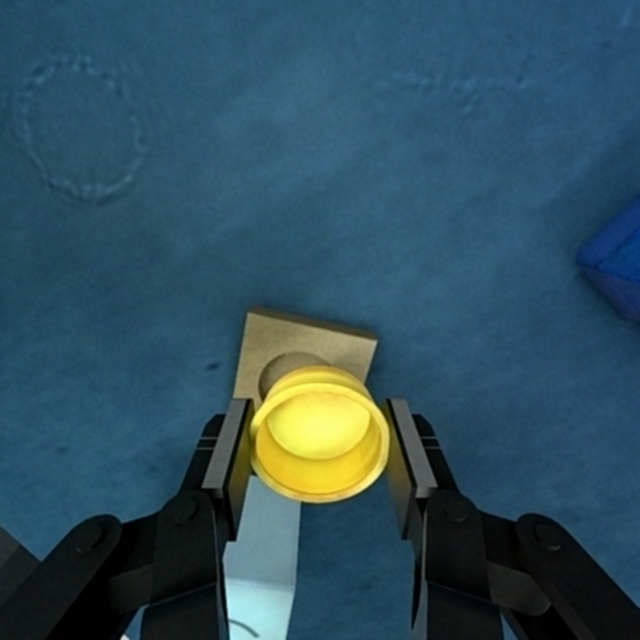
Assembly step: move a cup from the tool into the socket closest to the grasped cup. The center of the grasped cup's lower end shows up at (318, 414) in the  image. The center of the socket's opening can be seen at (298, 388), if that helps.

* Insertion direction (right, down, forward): [0.00, -0.33, 0.94]
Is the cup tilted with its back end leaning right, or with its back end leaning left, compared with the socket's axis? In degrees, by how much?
0.6° right
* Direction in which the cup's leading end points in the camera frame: [-0.01, -0.33, 0.94]
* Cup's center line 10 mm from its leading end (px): (318, 430)
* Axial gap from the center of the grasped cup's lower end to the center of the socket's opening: 63 mm
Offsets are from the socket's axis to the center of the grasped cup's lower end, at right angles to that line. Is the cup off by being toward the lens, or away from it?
Toward the lens, 27 mm.
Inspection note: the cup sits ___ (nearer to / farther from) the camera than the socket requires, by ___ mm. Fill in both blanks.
Nearer to, 27 mm
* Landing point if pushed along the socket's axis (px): (318, 346)
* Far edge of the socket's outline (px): (296, 422)
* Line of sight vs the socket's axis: 30.7°
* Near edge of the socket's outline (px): (300, 351)
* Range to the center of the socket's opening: 20.3 cm
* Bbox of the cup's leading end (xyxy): [263, 364, 373, 458]
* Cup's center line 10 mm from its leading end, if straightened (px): (318, 430)
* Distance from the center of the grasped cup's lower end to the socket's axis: 28 mm
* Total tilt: 0.6°
